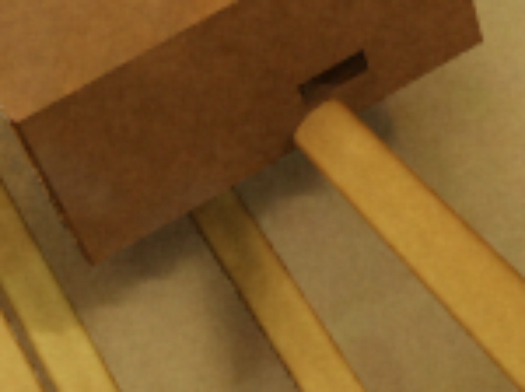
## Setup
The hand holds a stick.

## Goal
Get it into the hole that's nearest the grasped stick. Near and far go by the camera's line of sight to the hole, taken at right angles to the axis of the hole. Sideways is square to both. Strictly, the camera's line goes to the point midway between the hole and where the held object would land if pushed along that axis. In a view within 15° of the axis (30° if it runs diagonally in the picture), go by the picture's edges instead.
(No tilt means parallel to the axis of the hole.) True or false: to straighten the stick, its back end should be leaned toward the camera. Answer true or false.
false

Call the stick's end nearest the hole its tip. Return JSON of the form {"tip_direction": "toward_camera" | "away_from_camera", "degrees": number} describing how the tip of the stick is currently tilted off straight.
{"tip_direction": "away_from_camera", "degrees": 25}

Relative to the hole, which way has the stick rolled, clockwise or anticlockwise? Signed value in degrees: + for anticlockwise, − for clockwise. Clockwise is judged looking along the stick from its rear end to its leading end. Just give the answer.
16

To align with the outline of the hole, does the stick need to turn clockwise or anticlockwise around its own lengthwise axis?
clockwise

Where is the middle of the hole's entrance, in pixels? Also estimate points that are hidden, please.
(333, 77)

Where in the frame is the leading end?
(314, 119)

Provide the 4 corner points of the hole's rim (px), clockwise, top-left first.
(297, 86), (362, 49), (369, 68), (304, 105)

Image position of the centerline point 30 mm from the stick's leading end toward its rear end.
(450, 258)

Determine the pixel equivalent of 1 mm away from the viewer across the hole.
7.9

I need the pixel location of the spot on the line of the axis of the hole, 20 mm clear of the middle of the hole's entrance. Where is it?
(457, 238)

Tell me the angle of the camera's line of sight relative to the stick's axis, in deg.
26°

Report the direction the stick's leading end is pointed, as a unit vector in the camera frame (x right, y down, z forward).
[-0.32, -0.25, 0.92]

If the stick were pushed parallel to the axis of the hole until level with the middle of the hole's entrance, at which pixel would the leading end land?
(299, 98)

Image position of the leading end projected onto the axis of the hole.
(349, 97)
